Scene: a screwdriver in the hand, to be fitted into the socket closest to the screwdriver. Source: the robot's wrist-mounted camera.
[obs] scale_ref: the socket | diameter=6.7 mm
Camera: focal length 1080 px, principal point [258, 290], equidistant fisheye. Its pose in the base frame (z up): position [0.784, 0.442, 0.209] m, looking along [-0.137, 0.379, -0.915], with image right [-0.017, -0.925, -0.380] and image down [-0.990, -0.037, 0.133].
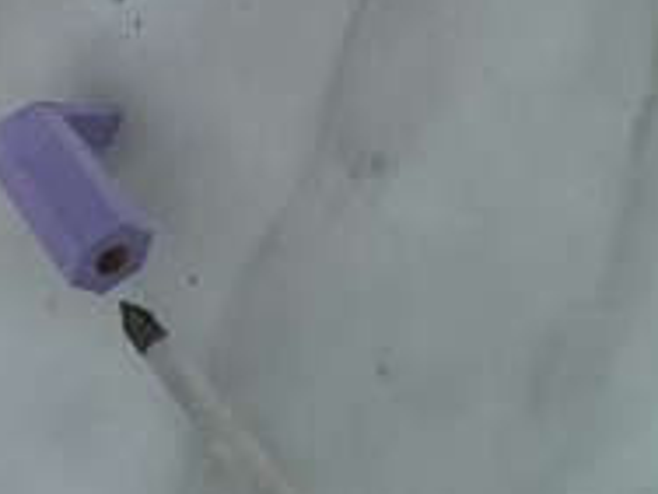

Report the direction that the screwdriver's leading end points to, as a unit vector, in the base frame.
[0.61, 0.74, -0.28]
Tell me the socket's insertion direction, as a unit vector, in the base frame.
[0.62, 0.72, -0.31]
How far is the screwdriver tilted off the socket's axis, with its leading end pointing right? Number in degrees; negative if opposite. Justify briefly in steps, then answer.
Leading end at [122, 302]
30 mm back along its center line: [217, 424]
If it were straight, that would be at [212, 426]
The difference has a component of 5.1 px right
At about 6.02 px/mm, that's 5.1 / 6.02 = 0.8 mm
Its back end leans asin(0.8 / 30) = 2° that way, so its leading end points left
=> -2
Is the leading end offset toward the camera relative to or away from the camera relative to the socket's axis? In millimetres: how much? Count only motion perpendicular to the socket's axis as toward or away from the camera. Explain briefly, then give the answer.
Leading end at [122, 302], socket at [112, 260]
Gap along the axis ≈ 6.5 mm
Pushed straight in, it lands at [104, 278]
Its miss has a component of 10.1 px away from the camera
Scale that way ≈ 3.1 px/mm
Offset = 10.1 / 3.1 = 3.3 mm
=> Away, 3.3 mm
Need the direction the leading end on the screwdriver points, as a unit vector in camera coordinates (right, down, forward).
[-0.59, -0.67, 0.45]
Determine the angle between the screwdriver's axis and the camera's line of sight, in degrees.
59 deg
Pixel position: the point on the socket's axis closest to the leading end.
[130, 284]
